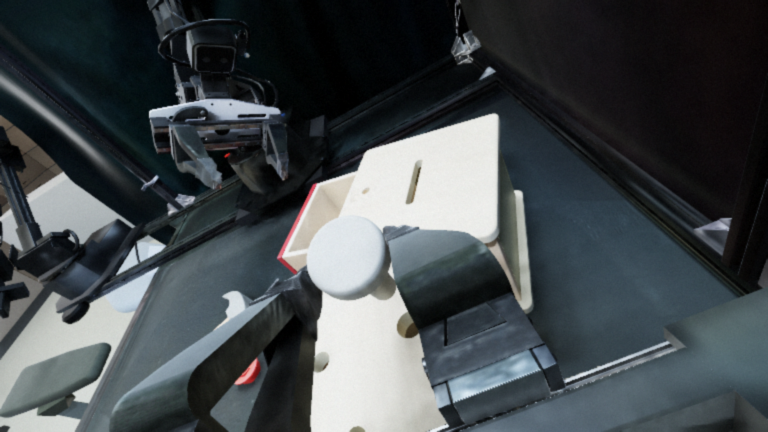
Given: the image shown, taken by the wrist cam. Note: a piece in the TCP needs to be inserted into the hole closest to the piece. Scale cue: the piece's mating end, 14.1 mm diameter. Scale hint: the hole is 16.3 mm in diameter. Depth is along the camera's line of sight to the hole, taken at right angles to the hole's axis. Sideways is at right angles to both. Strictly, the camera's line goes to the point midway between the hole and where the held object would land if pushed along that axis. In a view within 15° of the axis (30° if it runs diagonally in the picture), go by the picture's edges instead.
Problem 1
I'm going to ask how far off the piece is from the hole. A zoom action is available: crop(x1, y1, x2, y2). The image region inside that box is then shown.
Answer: crop(300, 200, 460, 360)
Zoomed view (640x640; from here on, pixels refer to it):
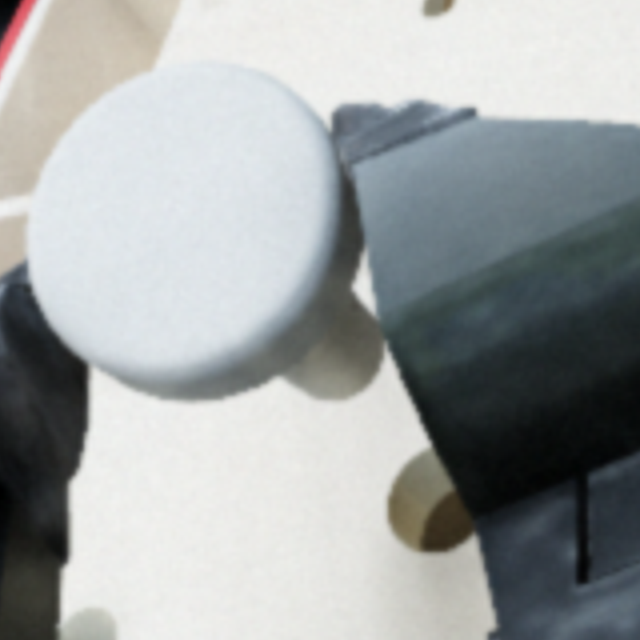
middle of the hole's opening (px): (440, 496)
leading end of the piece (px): (336, 350)
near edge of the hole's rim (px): (473, 535)
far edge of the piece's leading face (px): (304, 315)
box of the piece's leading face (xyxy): [287, 300, 386, 403]

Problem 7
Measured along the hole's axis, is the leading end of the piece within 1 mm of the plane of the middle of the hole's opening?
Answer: no
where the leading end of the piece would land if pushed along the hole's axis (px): (420, 449)
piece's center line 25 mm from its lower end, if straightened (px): (243, 241)

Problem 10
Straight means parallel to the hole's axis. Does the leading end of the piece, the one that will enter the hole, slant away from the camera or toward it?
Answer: away

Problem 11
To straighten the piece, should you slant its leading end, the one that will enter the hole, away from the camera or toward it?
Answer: toward

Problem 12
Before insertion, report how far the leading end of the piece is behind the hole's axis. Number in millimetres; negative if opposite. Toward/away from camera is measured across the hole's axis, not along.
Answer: 8
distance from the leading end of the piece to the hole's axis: 9 mm
